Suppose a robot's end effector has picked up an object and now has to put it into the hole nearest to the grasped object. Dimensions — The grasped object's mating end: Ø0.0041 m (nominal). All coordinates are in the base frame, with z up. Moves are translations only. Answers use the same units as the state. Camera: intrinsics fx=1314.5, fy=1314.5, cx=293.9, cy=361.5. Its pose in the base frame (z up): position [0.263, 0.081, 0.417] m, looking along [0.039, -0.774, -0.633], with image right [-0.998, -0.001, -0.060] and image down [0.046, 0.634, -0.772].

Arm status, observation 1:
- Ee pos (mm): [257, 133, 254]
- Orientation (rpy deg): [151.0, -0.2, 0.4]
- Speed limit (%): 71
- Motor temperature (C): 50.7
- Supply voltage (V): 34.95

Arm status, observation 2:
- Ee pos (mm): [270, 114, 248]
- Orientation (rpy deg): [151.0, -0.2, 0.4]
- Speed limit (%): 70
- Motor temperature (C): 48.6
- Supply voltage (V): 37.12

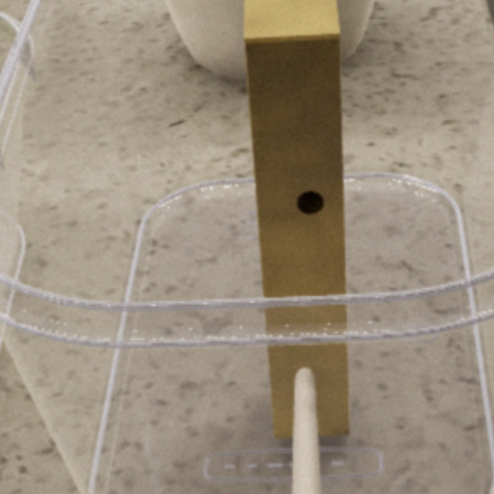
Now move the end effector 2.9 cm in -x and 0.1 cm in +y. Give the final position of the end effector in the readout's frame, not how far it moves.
[241, 115, 248]

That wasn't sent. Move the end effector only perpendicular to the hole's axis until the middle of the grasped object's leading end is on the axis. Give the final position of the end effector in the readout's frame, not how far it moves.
[267, 114, 248]

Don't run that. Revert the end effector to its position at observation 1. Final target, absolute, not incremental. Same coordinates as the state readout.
[257, 133, 254]
